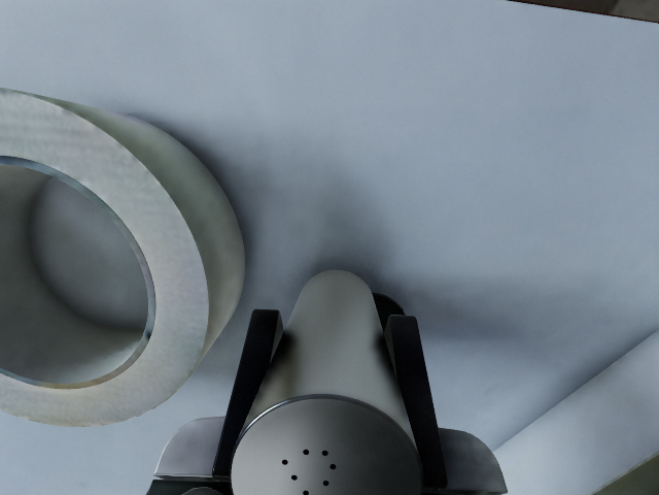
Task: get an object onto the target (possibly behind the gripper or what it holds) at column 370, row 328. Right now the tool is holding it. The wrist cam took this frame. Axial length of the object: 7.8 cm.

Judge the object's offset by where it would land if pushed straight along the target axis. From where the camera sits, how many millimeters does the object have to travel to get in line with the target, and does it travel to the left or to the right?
14.3 mm, to the right
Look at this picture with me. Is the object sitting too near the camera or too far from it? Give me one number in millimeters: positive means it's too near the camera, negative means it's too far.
+14.7 mm
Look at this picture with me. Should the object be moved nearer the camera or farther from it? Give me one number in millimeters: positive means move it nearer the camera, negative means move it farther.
-14.7 mm
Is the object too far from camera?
No
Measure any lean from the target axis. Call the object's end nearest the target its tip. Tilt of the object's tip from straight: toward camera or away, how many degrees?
Away, 6°
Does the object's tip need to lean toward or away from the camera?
It needs to lean toward the camera.
